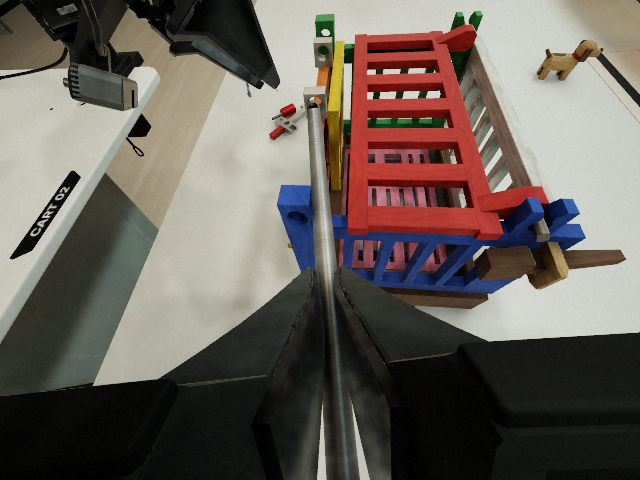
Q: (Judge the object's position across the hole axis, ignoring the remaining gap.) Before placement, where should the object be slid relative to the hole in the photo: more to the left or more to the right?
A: It should be slid more to the right.

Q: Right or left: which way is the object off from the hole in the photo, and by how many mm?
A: Left, 1.5 mm

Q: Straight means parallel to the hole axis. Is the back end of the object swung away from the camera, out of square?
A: No

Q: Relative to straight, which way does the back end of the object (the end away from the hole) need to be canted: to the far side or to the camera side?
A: Far side

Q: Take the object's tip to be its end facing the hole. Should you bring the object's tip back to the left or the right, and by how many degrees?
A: The right, 7°

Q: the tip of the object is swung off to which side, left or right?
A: left

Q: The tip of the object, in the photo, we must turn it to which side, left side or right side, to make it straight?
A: right

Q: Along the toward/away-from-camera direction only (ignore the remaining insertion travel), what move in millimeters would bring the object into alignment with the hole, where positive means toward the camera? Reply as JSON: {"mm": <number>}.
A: {"mm": -3.1}

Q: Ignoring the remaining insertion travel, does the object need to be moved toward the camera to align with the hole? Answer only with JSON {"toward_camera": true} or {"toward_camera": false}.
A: {"toward_camera": false}
